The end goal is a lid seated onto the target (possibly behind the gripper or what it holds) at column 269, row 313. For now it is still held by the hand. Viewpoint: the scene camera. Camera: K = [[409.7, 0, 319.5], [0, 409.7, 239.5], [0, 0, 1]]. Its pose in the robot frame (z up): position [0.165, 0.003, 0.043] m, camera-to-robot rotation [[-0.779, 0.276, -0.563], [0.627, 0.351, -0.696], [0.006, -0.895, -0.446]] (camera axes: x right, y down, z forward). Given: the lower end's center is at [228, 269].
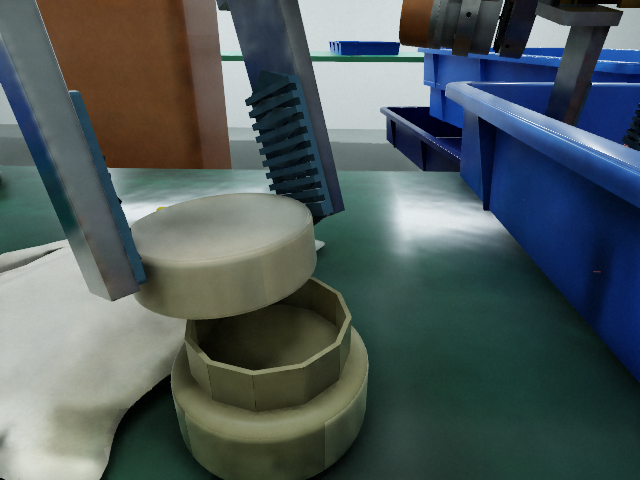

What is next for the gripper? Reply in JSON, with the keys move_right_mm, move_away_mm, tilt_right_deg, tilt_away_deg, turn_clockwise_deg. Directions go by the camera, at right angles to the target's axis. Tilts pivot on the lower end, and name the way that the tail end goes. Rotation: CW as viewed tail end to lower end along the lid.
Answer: {"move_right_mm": 10.4, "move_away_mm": -12.2, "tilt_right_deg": 3, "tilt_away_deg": -3, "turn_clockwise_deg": 0}
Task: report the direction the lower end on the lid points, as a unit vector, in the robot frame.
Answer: [-0.03, 0.08, -1.00]
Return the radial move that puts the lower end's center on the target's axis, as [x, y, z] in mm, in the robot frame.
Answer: [-3.7, 15.6, 0.0]
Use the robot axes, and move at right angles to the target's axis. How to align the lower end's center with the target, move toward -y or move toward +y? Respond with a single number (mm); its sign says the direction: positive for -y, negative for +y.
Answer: -15.6
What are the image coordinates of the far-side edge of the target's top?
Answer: [262, 272]
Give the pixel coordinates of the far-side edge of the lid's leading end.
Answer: [228, 235]
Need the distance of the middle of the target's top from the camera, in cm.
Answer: 11.8 cm
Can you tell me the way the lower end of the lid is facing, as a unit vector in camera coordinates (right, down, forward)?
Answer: [0.06, 0.91, 0.41]
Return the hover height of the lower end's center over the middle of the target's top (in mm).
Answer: 8.7 mm
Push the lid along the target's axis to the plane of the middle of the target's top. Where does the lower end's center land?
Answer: [230, 293]
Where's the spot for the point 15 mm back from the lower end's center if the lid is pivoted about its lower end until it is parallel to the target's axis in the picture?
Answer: [223, 222]
